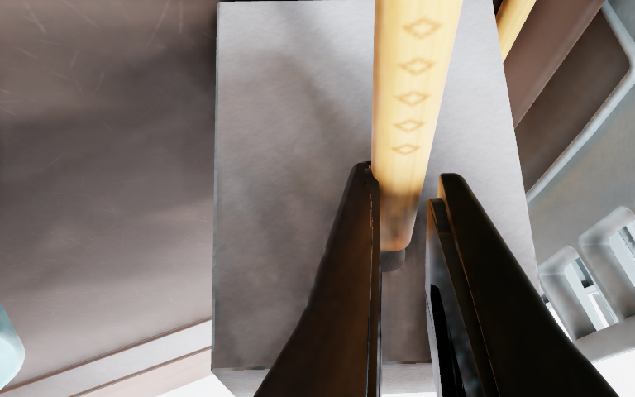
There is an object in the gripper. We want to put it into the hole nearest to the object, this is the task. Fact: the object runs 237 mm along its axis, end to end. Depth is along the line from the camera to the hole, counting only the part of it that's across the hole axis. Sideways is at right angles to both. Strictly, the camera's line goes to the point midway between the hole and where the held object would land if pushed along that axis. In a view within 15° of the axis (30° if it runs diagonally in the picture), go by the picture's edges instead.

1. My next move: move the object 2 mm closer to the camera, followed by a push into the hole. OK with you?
No. Tilt the object's rear end 5° right, pivoting on its leading end. Then make that move, and guide it straight in.
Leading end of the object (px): [390, 234]
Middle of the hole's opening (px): [382, 249]
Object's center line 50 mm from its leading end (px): [409, 74]
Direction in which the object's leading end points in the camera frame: [0.06, 0.39, 0.92]
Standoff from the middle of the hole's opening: 3 mm
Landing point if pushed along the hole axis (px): [388, 239]
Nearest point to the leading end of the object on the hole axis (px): [384, 245]
